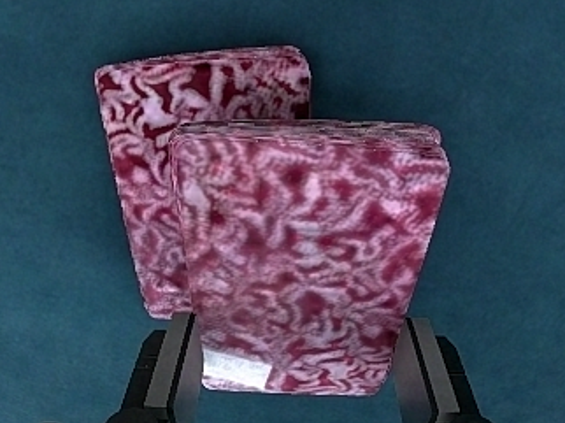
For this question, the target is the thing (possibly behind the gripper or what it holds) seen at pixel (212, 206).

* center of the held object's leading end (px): (302, 277)
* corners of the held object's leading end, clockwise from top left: (166, 123), (443, 125), (387, 375), (213, 375)
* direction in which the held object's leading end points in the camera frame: [0.01, -0.72, 0.69]
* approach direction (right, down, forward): [0.01, -0.63, 0.78]
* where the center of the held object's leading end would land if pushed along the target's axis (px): (301, 230)
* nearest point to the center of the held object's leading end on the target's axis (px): (199, 250)
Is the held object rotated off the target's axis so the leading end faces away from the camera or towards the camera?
towards
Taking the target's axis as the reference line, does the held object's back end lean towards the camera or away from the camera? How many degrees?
away, 7 deg
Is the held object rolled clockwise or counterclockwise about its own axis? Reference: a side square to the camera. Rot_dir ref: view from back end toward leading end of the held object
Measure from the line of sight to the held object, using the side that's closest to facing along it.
clockwise
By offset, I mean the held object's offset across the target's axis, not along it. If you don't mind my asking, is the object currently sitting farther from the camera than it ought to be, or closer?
farther
